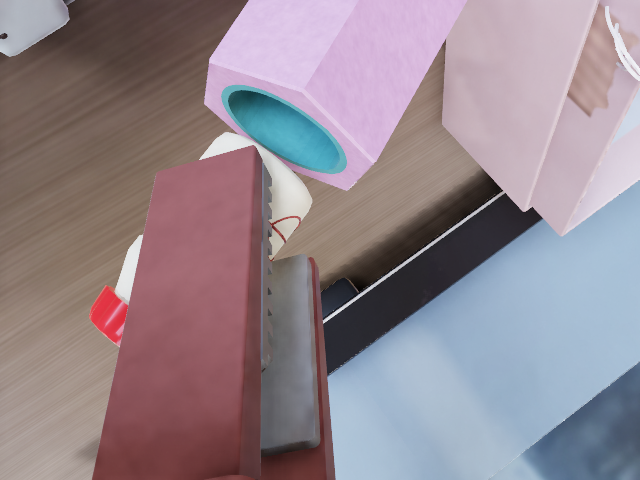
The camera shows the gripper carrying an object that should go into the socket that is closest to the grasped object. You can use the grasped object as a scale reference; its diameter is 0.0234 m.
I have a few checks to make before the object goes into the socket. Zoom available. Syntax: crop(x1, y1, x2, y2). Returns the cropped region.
crop(190, 20, 380, 210)
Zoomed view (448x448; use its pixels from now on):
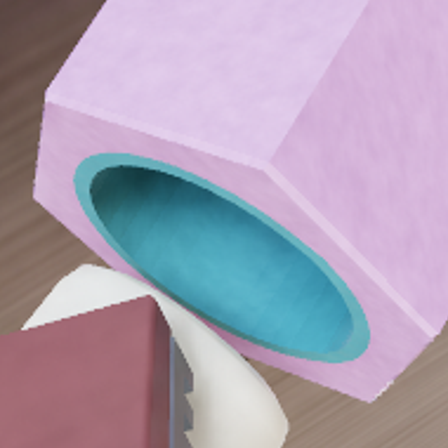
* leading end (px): (190, 341)
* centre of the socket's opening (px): (220, 263)
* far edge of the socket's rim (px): (194, 307)
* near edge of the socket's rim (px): (251, 212)
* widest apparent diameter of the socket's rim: 304 px
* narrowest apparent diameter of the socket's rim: 108 px
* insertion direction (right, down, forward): [0.48, -0.84, 0.26]
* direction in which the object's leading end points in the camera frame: [0.60, -0.79, 0.15]
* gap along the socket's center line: 4.9 mm
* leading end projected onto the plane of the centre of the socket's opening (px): (219, 295)

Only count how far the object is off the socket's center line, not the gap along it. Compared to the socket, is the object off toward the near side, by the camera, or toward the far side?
Toward the far side, 6.3 mm.

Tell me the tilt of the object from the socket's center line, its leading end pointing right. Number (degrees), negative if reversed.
6

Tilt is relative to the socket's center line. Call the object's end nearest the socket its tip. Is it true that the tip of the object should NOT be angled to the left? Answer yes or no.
no

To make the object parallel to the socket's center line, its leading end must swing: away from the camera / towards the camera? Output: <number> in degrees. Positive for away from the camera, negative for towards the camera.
8

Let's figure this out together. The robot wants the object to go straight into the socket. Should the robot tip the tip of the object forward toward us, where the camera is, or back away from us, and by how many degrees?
Back away from us, 8 degrees.
